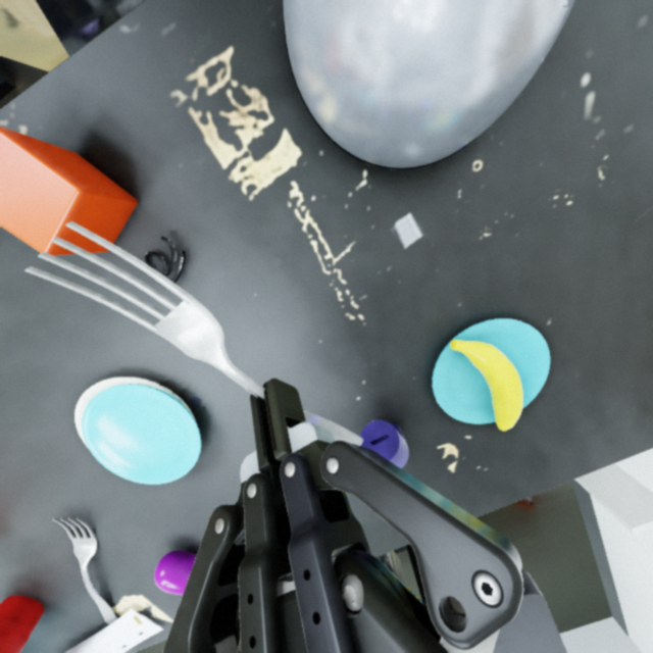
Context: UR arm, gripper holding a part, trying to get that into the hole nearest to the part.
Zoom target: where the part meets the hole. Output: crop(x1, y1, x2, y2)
crop(300, 390, 420, 510)
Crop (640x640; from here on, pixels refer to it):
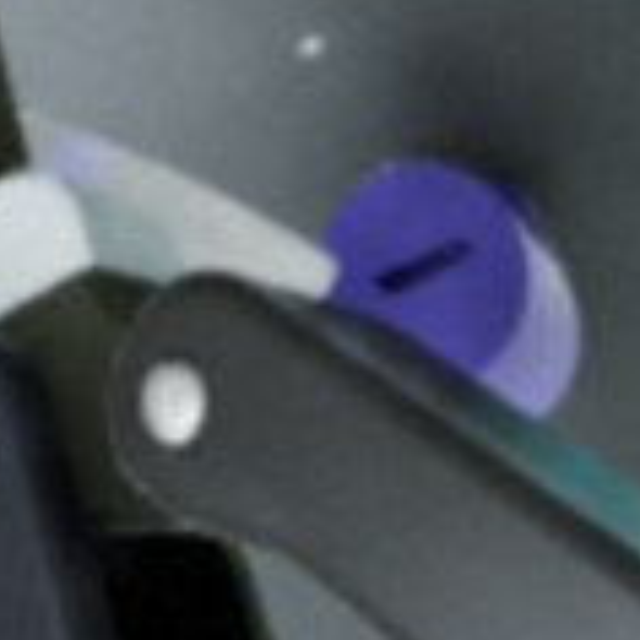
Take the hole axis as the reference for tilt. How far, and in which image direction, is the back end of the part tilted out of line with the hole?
10° to the left
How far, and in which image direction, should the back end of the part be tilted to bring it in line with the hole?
10° to the right
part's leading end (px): (304, 299)
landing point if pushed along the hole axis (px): (349, 331)
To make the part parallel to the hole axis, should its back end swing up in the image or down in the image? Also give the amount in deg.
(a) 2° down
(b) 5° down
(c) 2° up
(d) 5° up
b
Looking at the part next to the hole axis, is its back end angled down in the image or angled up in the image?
up
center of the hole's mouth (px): (417, 270)
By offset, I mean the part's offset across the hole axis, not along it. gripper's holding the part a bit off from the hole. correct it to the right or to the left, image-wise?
to the right
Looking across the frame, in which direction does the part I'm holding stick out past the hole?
To the left.
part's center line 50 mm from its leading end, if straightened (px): (149, 190)
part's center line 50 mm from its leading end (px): (81, 163)
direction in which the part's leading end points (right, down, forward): [0.57, 0.57, 0.59]
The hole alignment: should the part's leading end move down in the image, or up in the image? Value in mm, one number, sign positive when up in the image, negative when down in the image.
+7.2
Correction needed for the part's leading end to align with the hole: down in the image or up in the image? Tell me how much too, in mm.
up, 7.2 mm
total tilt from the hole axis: 11°
